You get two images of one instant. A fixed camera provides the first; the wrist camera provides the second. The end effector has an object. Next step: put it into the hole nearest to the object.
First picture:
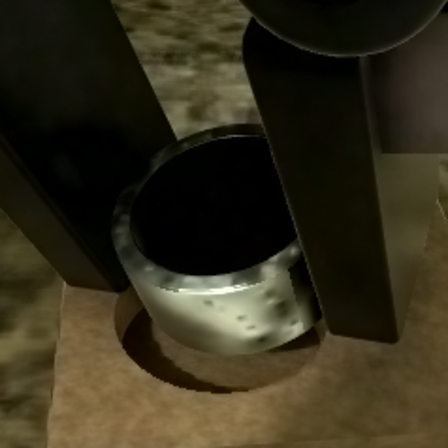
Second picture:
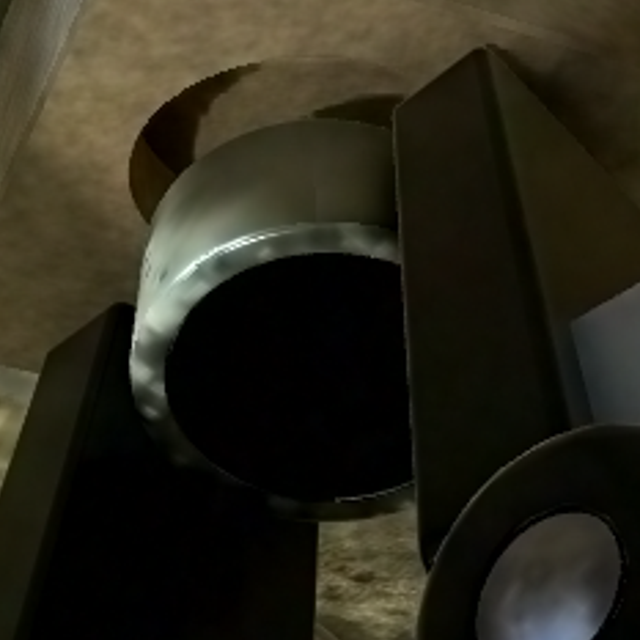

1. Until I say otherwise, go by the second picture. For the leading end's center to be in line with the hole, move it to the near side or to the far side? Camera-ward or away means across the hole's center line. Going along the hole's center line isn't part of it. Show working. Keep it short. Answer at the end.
The second picture: leading end at (319, 265), hole at (307, 180)
The first picture: leading end at (245, 268), hole at (222, 310)
Let g be the gap along the axis, d the offset away from the second picture's camera, and s the offset to the right in the second picture
s ≈ 0.5 mm
In the second picture it looks 5.6 mm out along the axis: 0.79 g + 0.62 d = 5.6
In the first picture it looks 2.6 mm across the axis (right is positive): 0.87 d - 0.49 s = 2.6
Solving: g = 4.5 mm, d = 3.3 mm
Answer: near side
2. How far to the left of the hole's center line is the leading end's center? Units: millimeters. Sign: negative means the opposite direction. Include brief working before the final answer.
Leading end at (319, 265), hole at (307, 180)
Gap along the axis ≈ 4.6 mm
Pushed straight in, it lands at (316, 209)
Its miss has a component of 7.7 px right
Scale that way ≈ 14.41 px/mm
Offset = 7.7 / 14.41 = 0.5 mm
Answer: -0.5
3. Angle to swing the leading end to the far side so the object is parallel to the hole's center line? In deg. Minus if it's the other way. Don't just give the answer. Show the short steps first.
If it were straight, the object would be seen about 55° from end-on
It's seen about 40° from end-on
Its back end leans 55 - 40 = 15° to the near side, so its leading end points to the far side
Answer: -15
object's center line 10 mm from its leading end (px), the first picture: (224, 206)
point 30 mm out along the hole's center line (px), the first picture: (222, 58)
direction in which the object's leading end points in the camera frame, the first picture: [0.19, 0.55, 0.82]
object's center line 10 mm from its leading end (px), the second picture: (326, 373)
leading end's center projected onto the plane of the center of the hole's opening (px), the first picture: (244, 297)
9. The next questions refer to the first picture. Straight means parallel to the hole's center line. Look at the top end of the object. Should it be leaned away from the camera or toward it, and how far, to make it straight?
Away from the camera, 8 degrees
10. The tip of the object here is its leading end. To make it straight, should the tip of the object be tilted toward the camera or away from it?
The tip should be tilted 8° toward the camera.
